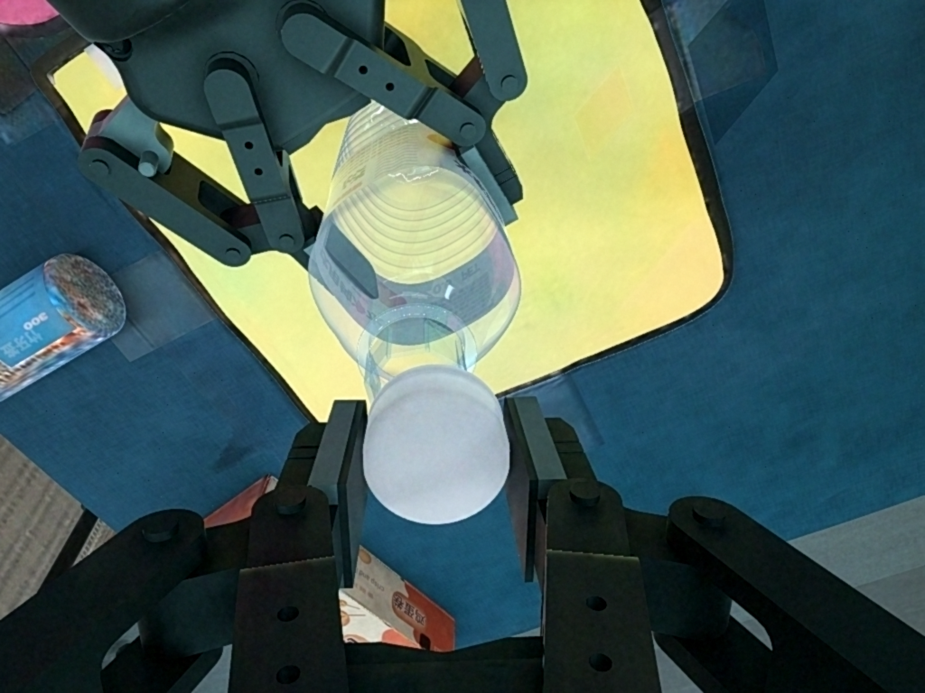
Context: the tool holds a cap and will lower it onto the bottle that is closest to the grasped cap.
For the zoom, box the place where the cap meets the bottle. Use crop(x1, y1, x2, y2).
crop(380, 340, 600, 560)
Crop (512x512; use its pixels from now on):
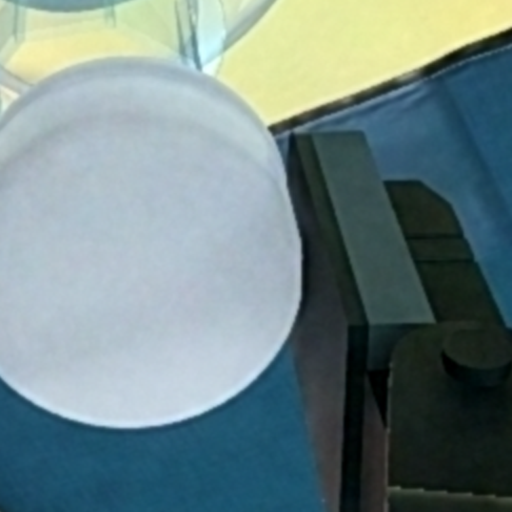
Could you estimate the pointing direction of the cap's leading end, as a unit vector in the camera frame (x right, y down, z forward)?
[-0.05, -0.32, 0.95]
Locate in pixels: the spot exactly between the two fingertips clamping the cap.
[130, 254]
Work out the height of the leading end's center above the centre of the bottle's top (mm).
11.6 mm
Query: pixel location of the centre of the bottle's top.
[87, 120]
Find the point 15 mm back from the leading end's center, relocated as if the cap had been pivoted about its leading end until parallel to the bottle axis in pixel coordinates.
[132, 307]
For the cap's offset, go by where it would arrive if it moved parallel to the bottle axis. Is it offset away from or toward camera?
Away
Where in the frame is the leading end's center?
[128, 203]
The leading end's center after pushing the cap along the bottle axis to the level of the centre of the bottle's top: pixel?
[126, 133]
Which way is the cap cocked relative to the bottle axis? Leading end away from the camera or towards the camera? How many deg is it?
away, 14°
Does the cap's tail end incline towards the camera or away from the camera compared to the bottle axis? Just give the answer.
towards
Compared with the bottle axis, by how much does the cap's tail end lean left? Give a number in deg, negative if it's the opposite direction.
0
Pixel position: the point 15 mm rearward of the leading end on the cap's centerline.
[131, 274]
